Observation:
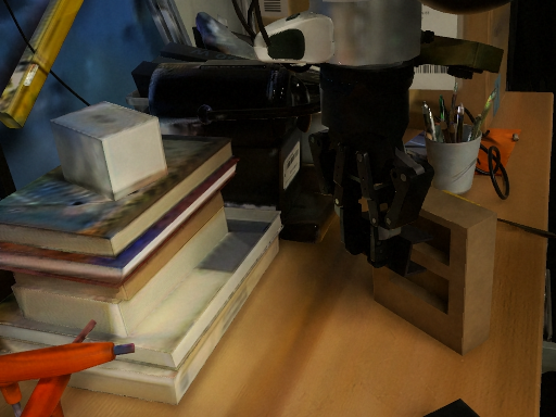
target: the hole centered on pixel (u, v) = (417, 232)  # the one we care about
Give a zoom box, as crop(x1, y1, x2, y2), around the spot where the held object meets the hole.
crop(370, 160, 510, 300)
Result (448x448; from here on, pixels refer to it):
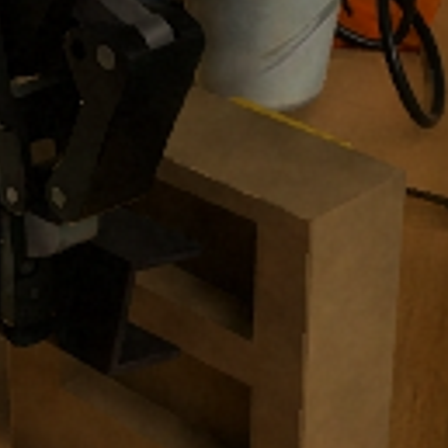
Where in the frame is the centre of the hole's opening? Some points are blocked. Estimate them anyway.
(150, 233)
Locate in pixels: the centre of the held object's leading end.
(97, 253)
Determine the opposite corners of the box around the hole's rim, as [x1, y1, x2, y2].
[54, 131, 256, 342]
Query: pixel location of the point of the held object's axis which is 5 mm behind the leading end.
(85, 255)
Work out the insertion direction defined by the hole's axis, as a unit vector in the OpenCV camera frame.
[0.81, -0.34, 0.48]
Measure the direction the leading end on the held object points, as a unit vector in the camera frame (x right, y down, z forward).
[0.80, -0.12, 0.59]
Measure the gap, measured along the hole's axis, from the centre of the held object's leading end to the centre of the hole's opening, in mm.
5.6
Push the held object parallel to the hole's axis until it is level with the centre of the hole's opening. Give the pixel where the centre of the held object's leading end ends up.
(110, 246)
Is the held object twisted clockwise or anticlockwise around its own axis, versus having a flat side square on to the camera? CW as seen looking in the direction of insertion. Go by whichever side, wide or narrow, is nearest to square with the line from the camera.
clockwise
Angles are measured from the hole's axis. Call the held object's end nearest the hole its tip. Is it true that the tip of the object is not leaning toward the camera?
Yes
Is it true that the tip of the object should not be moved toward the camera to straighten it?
No
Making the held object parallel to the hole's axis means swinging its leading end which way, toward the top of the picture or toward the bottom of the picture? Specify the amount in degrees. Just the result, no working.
10.2° up
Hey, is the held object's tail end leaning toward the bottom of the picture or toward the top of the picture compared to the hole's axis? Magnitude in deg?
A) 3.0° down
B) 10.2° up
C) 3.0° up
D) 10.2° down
B
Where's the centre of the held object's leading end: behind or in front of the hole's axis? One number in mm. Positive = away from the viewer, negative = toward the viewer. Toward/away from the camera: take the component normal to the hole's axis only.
20.0
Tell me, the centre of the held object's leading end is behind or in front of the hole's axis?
behind
